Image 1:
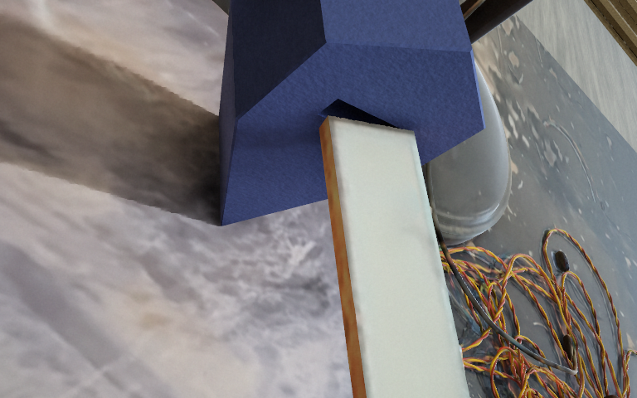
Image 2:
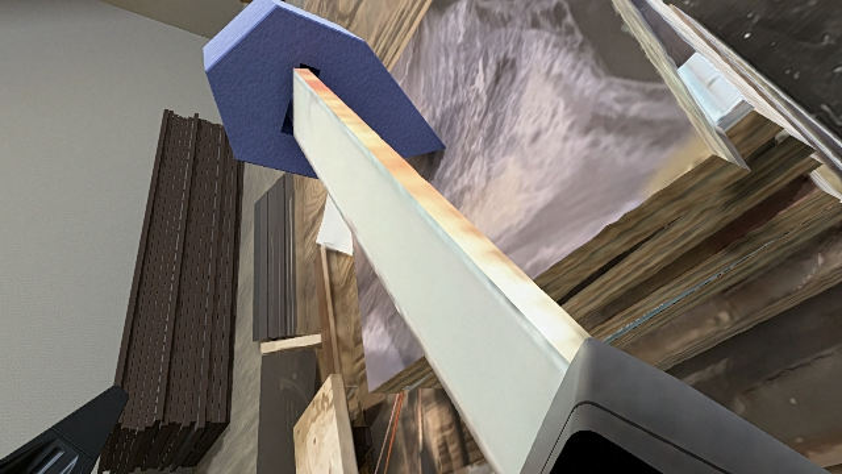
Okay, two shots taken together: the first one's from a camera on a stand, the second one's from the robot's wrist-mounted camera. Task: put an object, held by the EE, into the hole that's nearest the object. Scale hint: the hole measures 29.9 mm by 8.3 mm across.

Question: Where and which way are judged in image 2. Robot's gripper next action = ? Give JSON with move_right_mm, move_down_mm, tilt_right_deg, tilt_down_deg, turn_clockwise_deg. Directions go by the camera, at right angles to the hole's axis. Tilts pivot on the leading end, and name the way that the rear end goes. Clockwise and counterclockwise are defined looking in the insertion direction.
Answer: {"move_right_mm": 0.2, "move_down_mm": -0.1, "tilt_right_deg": -1, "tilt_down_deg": 1, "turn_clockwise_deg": 16}
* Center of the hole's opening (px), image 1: (366, 124)
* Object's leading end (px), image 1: (367, 129)
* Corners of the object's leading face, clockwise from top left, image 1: (328, 115), (413, 130), (402, 141), (318, 127)
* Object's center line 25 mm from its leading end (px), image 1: (380, 208)
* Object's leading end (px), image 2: (300, 103)
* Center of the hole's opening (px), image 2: (300, 101)
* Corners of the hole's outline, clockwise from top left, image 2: (300, 63), (320, 70), (299, 137), (280, 132)
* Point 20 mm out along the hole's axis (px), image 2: (309, 115)
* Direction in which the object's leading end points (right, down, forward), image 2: [-0.40, -0.48, 0.78]
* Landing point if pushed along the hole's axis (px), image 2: (299, 102)
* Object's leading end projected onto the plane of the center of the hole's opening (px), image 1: (366, 124)
